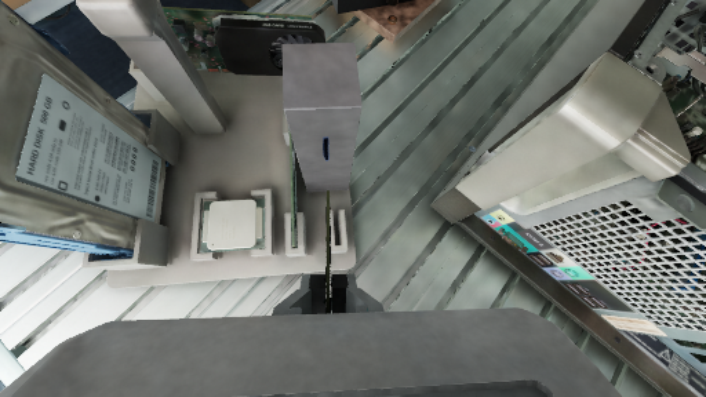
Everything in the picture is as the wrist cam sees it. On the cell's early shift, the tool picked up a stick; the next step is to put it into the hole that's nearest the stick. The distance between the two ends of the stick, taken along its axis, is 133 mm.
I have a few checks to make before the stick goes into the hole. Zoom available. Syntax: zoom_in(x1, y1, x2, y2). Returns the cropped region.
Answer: zoom_in(110, 90, 400, 380)
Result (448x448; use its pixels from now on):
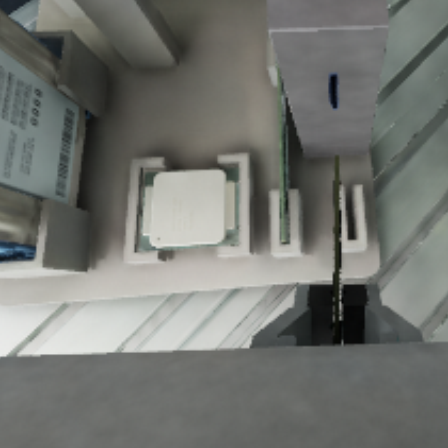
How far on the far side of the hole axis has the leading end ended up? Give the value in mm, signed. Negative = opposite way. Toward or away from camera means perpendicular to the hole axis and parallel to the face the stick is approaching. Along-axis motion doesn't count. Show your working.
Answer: Leading end at (337, 166), hole at (333, 93)
Gap along the axis ≈ 33.2 mm
Pushed straight in, it lands at (332, 94)
Its miss has a component of 1.7 px away from the camera
Scale that way ≈ 1.04 px/mm
Offset = 1.7 / 1.04 = 1.6 mm
Answer: +1.6
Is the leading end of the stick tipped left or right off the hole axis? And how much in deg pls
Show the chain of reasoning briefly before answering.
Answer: Leading end at (337, 166)
50 mm back along its center line: (337, 291)
If it were straight, that would be at (346, 291)
The difference has a component of 9.2 px left
At about 2.63 px/mm, that's 9.2 / 2.63 = 3.5 mm
Its rear end leans asin(3.5 / 50) = 4° that way, so its leading end points right
Answer: right, 4 deg
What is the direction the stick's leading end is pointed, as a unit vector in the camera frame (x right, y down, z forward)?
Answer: [-0.02, -0.96, 0.28]
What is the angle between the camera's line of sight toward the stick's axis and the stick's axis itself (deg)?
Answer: 74 deg
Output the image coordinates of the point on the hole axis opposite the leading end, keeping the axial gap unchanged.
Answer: (339, 165)
